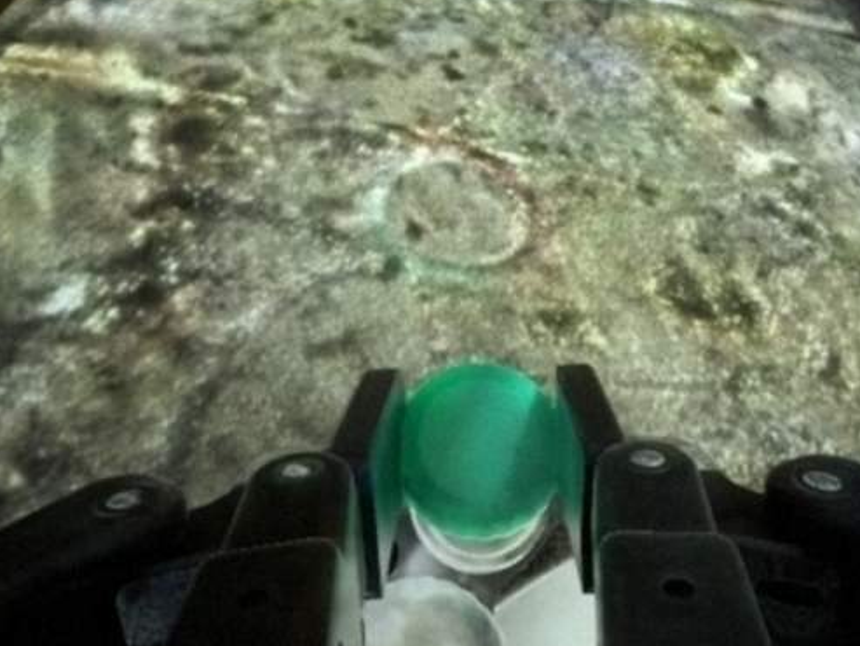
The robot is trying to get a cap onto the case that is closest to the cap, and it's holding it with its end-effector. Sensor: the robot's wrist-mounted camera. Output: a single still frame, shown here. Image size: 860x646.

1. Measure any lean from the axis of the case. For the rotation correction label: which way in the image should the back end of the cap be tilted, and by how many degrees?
Right, 4°
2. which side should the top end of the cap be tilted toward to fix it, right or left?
right
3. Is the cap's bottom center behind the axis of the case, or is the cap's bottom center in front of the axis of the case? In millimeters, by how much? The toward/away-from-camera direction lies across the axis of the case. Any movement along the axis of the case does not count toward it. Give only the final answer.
Behind, 5.1 mm
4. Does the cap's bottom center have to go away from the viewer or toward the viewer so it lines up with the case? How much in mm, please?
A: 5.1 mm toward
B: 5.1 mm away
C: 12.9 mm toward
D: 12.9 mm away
A
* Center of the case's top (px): (482, 489)
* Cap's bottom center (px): (478, 452)
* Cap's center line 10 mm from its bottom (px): (479, 437)
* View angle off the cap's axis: 15 deg
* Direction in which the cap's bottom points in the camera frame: [-0.02, 0.51, 0.86]
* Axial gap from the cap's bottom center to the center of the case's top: 4.1 mm
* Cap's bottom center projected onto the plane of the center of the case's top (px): (476, 459)
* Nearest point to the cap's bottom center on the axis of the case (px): (484, 483)
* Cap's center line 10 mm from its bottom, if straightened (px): (484, 434)
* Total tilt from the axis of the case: 7 deg
